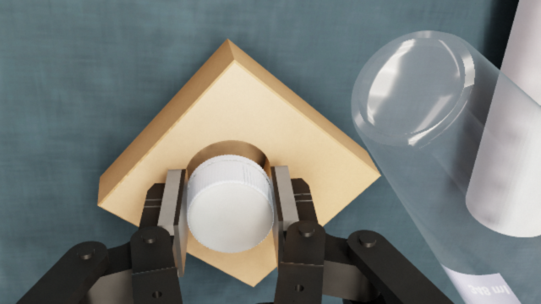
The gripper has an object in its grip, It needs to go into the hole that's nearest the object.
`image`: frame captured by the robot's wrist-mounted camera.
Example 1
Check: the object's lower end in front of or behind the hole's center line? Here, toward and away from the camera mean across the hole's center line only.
Behind
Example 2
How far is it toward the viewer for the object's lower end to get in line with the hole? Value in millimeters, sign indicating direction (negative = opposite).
2
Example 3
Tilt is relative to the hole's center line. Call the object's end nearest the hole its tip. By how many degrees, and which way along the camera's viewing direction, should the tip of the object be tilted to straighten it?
7.6° toward the camera
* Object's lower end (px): (229, 191)
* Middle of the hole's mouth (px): (228, 176)
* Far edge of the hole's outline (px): (235, 209)
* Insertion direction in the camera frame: [-0.19, -0.56, 0.81]
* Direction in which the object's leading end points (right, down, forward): [-0.06, -0.47, 0.88]
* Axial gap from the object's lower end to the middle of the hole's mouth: 6 mm
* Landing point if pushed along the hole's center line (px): (227, 181)
